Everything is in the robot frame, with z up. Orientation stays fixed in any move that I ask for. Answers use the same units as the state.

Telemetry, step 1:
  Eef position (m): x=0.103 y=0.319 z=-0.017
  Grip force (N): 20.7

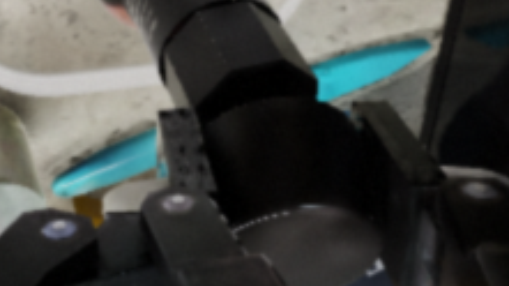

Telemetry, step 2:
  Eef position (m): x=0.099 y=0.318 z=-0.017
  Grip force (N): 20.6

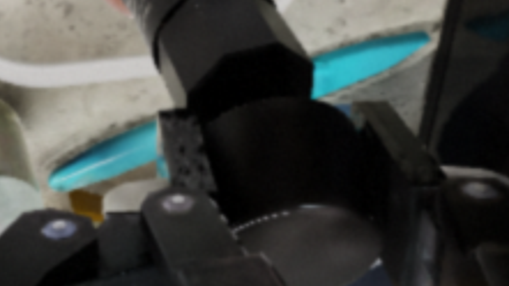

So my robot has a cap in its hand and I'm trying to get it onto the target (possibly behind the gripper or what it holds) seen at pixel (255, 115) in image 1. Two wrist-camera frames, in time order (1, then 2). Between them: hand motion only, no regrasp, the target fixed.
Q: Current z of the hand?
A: -0.017 m
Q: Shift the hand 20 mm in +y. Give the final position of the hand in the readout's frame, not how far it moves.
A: x=0.099 y=0.338 z=-0.017
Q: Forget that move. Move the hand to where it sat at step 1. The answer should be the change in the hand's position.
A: x=0.004 y=0.001 z=0.000
